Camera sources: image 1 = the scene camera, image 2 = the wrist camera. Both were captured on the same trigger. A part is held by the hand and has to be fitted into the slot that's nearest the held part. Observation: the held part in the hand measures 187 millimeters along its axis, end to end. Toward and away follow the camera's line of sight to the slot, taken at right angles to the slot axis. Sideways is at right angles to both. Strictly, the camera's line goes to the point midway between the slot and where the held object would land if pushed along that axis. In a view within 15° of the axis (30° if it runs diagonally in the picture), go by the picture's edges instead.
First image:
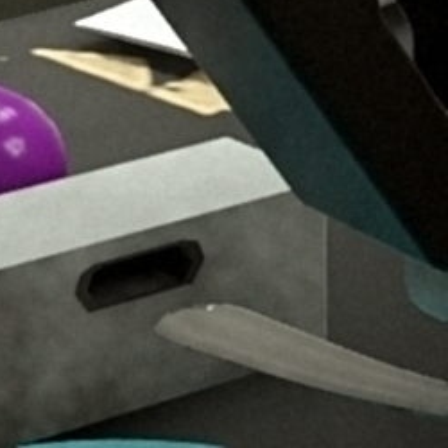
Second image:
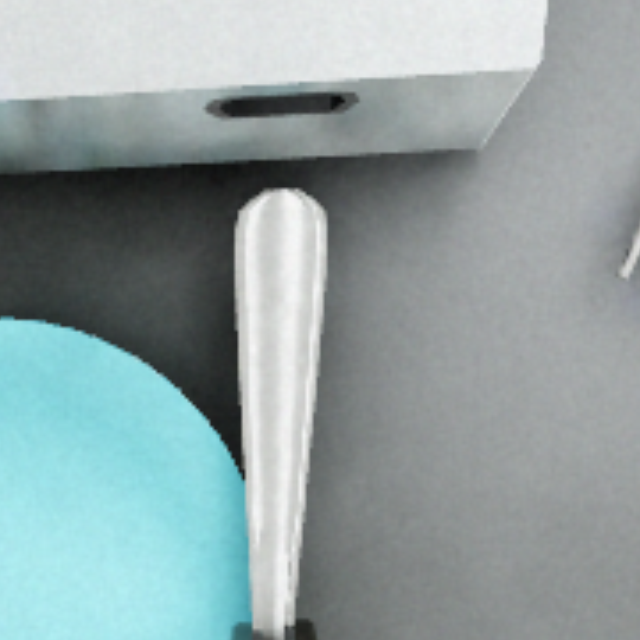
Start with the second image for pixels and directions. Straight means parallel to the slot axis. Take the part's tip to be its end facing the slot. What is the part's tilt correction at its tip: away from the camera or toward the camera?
The tip needs 5° toward the camera.

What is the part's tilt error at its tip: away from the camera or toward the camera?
The tip is off by 5° away from the camera.

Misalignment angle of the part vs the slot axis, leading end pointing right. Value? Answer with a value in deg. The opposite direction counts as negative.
1

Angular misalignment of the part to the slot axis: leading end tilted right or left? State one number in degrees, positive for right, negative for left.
1

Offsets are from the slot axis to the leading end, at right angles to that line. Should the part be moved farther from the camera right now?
No
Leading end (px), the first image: [181, 314]
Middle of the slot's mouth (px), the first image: [140, 274]
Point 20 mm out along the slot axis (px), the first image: [217, 313]
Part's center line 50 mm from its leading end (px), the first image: [390, 396]
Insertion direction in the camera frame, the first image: [-0.50, -0.23, 0.83]
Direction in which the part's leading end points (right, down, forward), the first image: [-0.47, -0.15, 0.87]
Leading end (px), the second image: [281, 191]
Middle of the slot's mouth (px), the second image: [281, 105]
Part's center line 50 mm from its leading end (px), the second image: [276, 498]
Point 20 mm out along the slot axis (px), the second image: [281, 250]
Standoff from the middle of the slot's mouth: 11 mm
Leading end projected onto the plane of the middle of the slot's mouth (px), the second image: [281, 114]
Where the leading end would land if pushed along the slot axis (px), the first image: [141, 293]
